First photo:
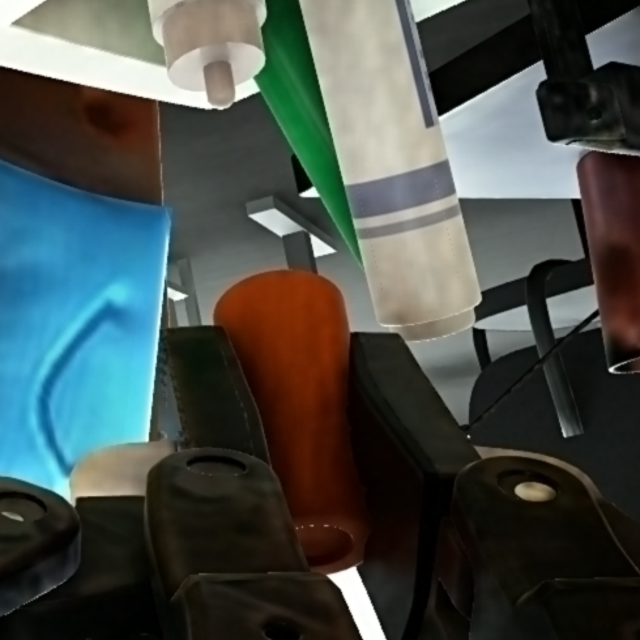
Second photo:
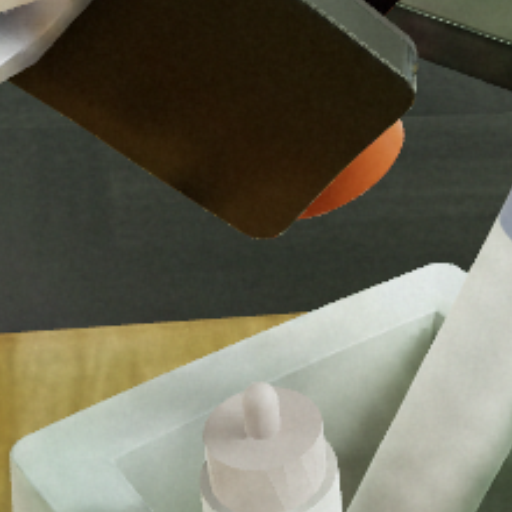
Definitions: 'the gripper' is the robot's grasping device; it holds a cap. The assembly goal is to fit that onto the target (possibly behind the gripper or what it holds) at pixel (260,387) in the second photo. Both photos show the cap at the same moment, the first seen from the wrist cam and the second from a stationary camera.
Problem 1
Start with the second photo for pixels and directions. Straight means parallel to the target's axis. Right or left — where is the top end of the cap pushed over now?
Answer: It is pushed over to the left.

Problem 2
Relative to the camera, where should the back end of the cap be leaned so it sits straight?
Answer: Away from the camera

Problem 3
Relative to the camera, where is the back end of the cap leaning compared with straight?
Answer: Toward the camera

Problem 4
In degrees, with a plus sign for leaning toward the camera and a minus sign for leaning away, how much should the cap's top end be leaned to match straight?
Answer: -5°

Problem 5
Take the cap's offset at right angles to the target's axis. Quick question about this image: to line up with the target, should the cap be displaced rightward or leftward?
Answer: It should be displaced leftward.

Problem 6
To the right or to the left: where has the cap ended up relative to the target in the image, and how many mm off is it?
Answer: To the right, 4.8 mm

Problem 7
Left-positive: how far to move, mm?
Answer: 4.8 mm

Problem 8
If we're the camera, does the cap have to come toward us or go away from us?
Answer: toward us
